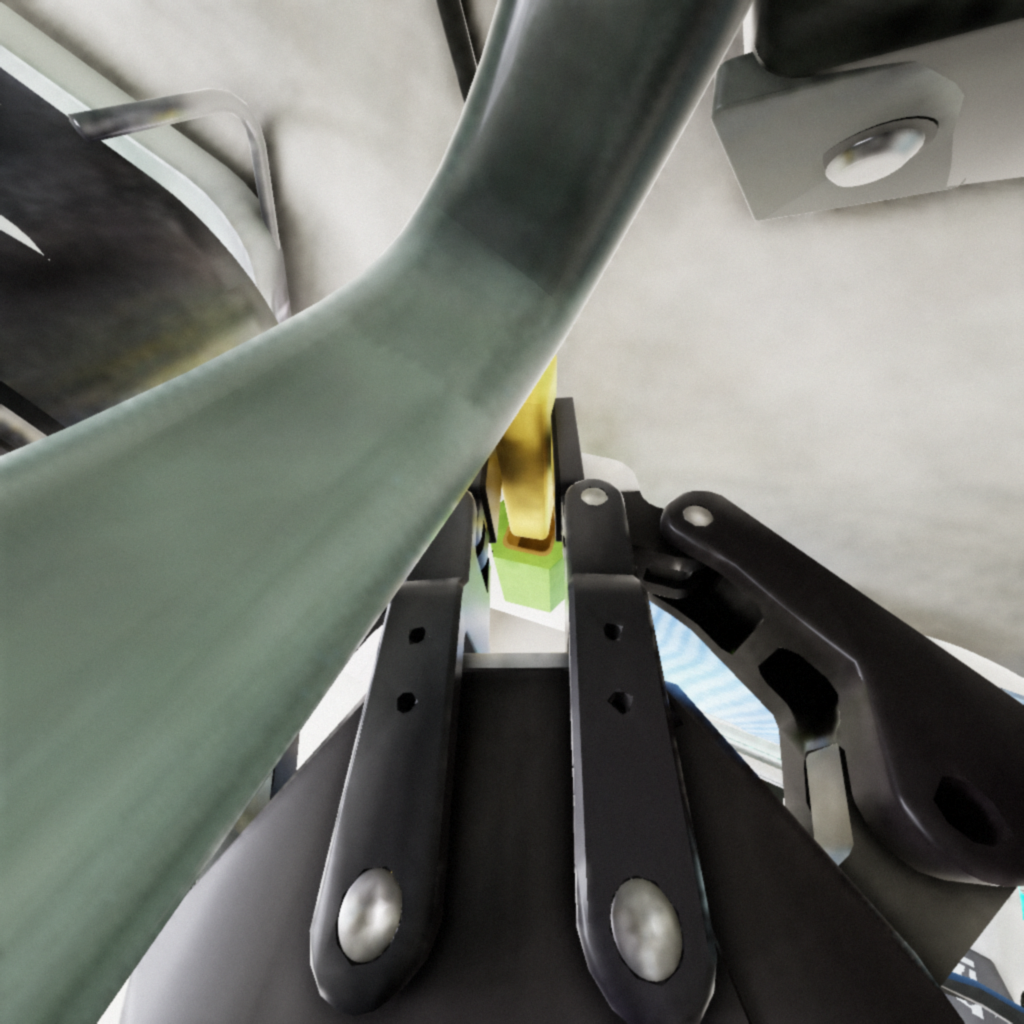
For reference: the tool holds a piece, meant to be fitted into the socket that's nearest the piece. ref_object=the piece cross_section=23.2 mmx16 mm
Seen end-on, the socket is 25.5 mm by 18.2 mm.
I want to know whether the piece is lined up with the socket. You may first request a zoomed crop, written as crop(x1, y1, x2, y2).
crop(390, 330, 700, 640)
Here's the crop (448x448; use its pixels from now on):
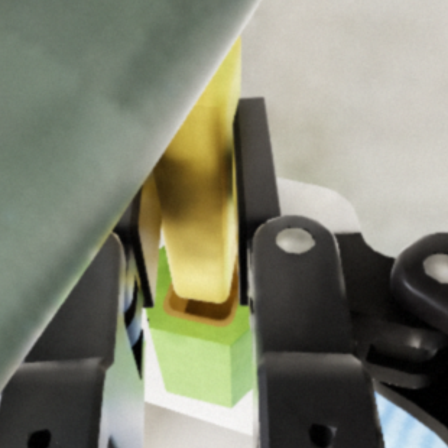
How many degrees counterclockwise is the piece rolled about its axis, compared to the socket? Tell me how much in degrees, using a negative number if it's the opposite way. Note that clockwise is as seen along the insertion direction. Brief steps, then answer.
Across its leading end, its midline runs from x=182, y=266 to x=232, y=272
Matched to the socket, that would run from x=182, y=264 to x=231, y=274
So it's rolled about 5° counterclockwise
=> 5
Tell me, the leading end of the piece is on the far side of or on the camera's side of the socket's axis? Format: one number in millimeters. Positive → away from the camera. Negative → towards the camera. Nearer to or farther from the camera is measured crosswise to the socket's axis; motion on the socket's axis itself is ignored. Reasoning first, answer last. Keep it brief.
Leading end at x=206, y=269, socket at x=207, y=280
Gap along the axis ≈ 1.2 mm
Pushed straight in, it lands at x=207, y=271
Its miss has a component of 8.4 px away from the camera
Scale that way ≈ 2.72 px/mm
Offset = 8.4 / 2.72 = 3.1 mm
=> 3.1
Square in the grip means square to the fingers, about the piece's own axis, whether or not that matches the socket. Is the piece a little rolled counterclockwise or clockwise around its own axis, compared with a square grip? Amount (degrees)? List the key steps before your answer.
Across its leading end, its midline runs from x=182, y=266 to x=232, y=272
Square in the fingers, that would run from x=181, y=270 to x=232, y=268
So it's rolled about 11° clockwise
=> clockwise, 11°
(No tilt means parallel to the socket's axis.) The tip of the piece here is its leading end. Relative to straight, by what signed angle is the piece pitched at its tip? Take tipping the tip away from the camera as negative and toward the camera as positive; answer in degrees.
-7°
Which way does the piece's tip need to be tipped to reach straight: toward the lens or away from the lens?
Toward the lens, by 7°.
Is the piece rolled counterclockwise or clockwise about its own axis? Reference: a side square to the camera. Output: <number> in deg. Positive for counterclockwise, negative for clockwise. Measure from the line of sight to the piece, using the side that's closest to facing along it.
-14
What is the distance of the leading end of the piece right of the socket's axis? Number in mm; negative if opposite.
0.0
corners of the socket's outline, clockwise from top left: x=190, y=242, x=247, y=252, x=227, y=322, x=165, y=309
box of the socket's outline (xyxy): [165, 242, 247, 322]
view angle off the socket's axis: 36°
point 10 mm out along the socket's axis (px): x=206, y=259
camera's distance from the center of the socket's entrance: 15.3 cm
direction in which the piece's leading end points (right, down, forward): [0.09, 0.51, 0.86]
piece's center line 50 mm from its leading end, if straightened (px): x=195, y=132
